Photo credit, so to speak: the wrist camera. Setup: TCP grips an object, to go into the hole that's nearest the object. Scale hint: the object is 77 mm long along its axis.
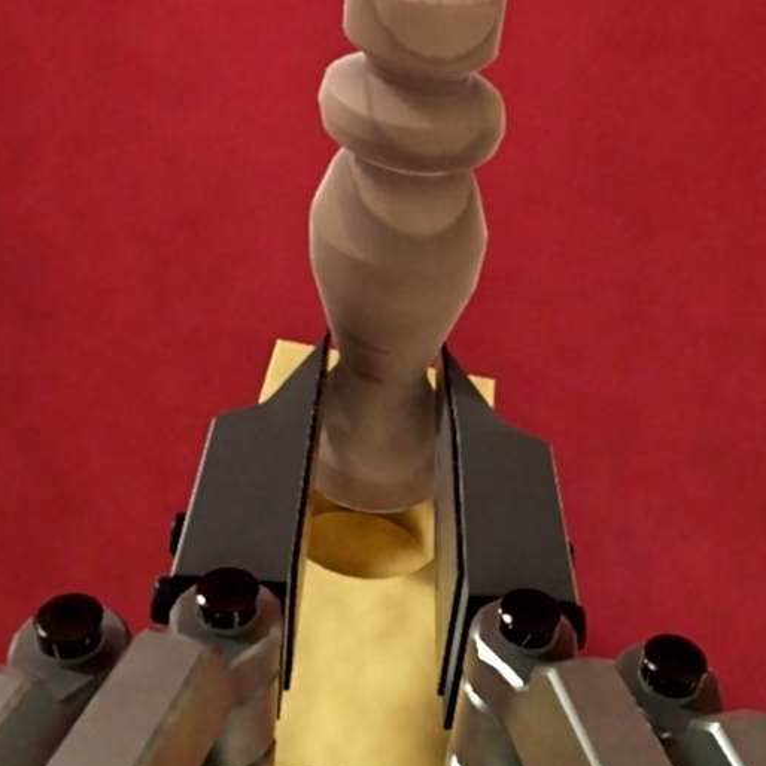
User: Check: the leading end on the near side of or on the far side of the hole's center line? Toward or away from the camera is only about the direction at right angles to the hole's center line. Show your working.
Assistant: Leading end at [370, 467], hole at [364, 515]
Gap along the axis ≈ 7.4 mm
Pushed straight in, it lands at [364, 498]
Its miss has a component of 16.6 px to the far side
Scale that way ≈ 4.89 px/mm
Offset = 16.6 / 4.89 = 3.4 mm
Answer: far side

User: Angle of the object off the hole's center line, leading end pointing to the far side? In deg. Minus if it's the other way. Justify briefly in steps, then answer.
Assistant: If it were straight, the object would be seen about 43° from end-on
It's seen about 44° from end-on
Its tail end leans 44 - 43 = 1° to the far side, so its leading end points to the near side
Answer: -1

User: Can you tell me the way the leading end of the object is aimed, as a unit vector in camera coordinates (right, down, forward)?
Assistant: [-0.17, 0.76, 0.63]

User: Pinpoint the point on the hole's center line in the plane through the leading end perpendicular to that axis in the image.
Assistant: [370, 484]
